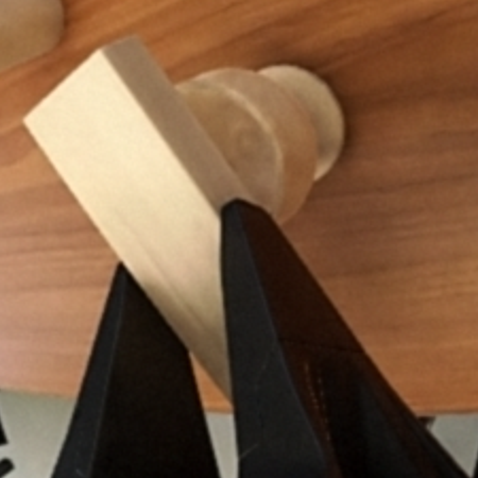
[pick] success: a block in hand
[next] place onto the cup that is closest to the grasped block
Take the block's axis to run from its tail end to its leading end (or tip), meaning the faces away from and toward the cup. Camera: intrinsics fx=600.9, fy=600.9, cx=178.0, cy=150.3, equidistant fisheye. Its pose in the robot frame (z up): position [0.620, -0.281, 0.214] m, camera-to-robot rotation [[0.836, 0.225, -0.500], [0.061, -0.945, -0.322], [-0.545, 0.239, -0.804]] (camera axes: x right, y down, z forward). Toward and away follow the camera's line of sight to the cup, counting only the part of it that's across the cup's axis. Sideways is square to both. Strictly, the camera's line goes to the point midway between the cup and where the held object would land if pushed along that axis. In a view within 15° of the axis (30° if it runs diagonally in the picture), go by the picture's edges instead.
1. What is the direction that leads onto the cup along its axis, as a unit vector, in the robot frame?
[0.00, 0.00, -1.00]
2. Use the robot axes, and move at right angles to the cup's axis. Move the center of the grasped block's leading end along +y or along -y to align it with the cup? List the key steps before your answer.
Move toward the bottom of the picture ≈ -13.5 mm, along [0.66, -0.75, 0.00]
Move to the far side ≈ 6.4 mm, along [-0.75, -0.66, 0.00]
y: -13.5 × -0.75 + 6.4 × -0.66 = 5.9 mm
Answer: +y
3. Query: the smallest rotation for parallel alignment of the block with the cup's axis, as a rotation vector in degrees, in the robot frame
[-6, -6, 0]
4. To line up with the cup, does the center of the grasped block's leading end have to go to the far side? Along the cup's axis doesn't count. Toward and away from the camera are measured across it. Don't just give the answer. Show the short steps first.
Leading end at (210, 229), cup at (202, 169)
Gap along the axis ≈ 18.6 mm
Pushed straight on, it lands at (247, 204)
Its miss has a component of 20.6 px to the near side
Scale that way ≈ 3.23 px/mm
Offset = 20.6 / 3.23 = 6.4 mm
Answer: yes
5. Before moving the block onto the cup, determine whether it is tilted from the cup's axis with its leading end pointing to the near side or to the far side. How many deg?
0°
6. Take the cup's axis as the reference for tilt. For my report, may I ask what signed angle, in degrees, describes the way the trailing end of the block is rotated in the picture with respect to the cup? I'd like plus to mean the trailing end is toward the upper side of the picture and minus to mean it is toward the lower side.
-9°
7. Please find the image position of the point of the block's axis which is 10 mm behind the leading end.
(190, 251)
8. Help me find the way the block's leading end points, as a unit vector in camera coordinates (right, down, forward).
[0.46, -0.36, 0.81]
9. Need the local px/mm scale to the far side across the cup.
3.2
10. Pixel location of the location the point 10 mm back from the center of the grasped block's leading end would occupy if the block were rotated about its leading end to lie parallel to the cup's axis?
(186, 245)
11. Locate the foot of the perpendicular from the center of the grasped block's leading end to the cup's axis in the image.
(161, 190)
